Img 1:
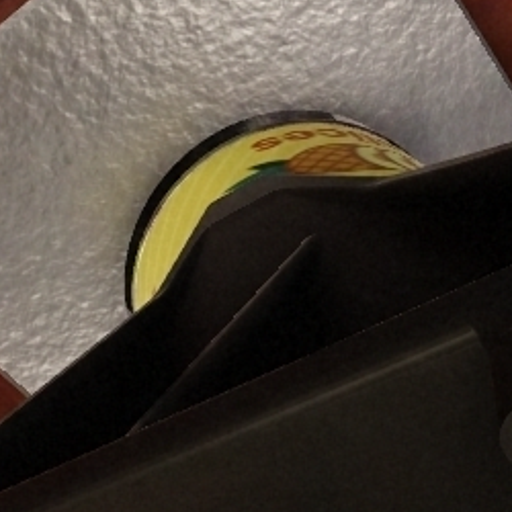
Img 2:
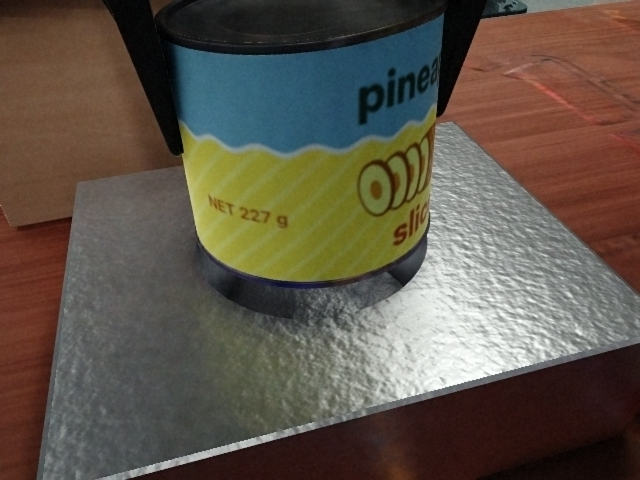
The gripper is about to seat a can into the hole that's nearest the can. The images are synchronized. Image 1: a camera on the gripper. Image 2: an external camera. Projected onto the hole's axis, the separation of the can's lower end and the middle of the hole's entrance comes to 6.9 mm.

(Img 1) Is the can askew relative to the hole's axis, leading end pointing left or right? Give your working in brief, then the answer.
Leading end at (299, 280)
10 mm back along its center line: (315, 302)
If it were straight, that would be at (318, 300)
The difference has a component of 2.9 px left
At about 5.12 px/mm, that's 2.9 / 5.12 = 0.6 mm
Its rear end leans asin(0.6 / 10) = 3° that way, so its leading end points right
Answer: Right
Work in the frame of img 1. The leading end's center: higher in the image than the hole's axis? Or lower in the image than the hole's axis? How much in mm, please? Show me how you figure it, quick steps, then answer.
Leading end at (299, 280), hole at (288, 270)
Gap along the axis ≈ 6.9 mm
Pushed straight in, it lands at (287, 268)
Its miss has a component of 1.8 px up in the image
Scale that way ≈ 4.65 px/mm
Offset = 1.8 / 4.65 = 0.4 mm
Answer: Higher, 0.4 mm
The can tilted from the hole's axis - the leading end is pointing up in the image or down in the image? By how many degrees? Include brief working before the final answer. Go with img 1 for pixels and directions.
Leading end at (299, 280)
10 mm back along its center line: (315, 302)
If it were straight, that would be at (318, 300)
The difference has a component of 1.4 px down in the image
At about 5.02 px/mm, that's 1.4 / 5.02 = 0.3 mm
Its rear end leans asin(0.3 / 10) = 2° that way, so its leading end points up in the image
Answer: Up, 2 degrees
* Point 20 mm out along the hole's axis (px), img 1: (326, 308)
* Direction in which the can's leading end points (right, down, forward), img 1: [-0.28, -0.32, 0.91]
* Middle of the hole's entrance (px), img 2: (311, 234)
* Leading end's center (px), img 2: (312, 215)
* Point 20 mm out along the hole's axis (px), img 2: (308, 174)
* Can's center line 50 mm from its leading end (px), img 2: (302, 27)
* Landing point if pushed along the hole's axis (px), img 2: (313, 234)
